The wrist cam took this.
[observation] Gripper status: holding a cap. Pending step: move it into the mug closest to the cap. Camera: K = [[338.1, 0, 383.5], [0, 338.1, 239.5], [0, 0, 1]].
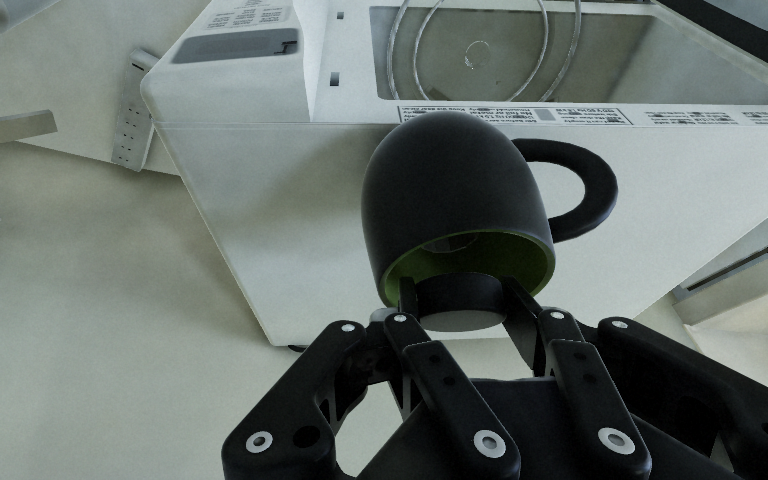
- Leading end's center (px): x=455, y=287
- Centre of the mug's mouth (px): x=464, y=285
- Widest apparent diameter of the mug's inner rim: 167 px
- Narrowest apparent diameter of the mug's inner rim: 85 px
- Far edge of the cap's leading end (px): x=459, y=300
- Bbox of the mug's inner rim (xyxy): [383, 232, 548, 321]
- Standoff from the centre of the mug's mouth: 4.9 mm
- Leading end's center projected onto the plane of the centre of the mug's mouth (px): x=453, y=279
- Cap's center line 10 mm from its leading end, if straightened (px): x=459, y=305
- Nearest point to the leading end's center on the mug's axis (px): x=466, y=293
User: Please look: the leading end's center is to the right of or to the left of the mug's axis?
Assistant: Left
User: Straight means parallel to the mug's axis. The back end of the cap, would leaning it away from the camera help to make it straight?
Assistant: No
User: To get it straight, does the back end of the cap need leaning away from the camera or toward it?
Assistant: Toward the camera
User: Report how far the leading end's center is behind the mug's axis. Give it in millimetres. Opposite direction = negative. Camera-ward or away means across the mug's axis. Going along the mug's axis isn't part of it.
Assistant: -8.3
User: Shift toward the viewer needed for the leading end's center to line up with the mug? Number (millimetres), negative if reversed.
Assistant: -8.3
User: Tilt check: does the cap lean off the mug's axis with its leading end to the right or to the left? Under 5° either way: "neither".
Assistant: Right
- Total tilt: 12°
